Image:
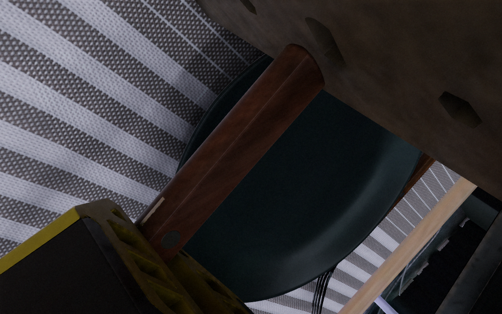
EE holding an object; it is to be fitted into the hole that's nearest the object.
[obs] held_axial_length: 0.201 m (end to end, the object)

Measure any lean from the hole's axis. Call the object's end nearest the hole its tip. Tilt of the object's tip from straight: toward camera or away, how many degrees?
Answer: Away, 6°

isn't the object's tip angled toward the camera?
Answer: no

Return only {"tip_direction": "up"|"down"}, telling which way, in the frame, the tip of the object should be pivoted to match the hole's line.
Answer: {"tip_direction": "down"}

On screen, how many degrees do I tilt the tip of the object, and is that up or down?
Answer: 4°, down

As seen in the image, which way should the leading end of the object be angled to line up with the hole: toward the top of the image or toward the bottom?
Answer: bottom

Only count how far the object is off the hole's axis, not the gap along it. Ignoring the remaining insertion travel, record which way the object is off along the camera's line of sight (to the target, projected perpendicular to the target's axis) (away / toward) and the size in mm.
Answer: Away, 7.9 mm
